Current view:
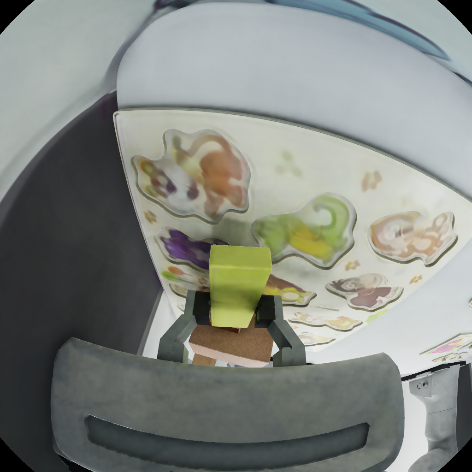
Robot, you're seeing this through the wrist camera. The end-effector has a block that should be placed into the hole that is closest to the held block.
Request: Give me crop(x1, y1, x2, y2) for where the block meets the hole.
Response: crop(160, 250, 280, 370)
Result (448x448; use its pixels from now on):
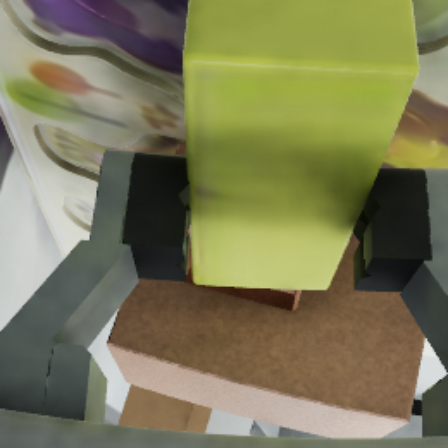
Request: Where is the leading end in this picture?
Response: (261,261)
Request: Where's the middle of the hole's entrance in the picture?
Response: (240,269)
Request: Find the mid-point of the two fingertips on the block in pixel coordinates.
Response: (277,169)
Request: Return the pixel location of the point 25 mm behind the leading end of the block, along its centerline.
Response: (269,218)
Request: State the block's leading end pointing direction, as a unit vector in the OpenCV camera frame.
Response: [-0.08, 0.67, 0.74]
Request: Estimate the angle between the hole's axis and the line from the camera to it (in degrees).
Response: 18.2 degrees
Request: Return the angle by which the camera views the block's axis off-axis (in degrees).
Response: 19.9 degrees
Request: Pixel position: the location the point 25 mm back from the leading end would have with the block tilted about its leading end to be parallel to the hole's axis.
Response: (269,220)
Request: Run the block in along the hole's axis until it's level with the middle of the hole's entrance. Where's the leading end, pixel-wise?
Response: (257,279)
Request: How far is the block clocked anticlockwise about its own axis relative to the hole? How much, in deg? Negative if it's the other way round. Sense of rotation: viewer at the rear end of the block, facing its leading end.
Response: +13.1
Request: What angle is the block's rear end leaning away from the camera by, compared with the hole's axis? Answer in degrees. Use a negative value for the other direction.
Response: +0.9
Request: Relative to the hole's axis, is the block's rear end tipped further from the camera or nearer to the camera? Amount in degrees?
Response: Further, 0.9 degrees
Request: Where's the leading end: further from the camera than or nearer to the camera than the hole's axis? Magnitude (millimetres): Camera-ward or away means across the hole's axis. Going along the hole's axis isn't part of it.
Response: Nearer, 1.7 mm
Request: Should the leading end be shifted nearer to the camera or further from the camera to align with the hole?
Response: Further
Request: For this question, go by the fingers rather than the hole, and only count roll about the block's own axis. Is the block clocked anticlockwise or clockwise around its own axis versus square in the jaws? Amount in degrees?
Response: Anticlockwise, 0.7 degrees
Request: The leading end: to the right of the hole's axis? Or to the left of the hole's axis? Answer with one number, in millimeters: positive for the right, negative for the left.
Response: +4.4
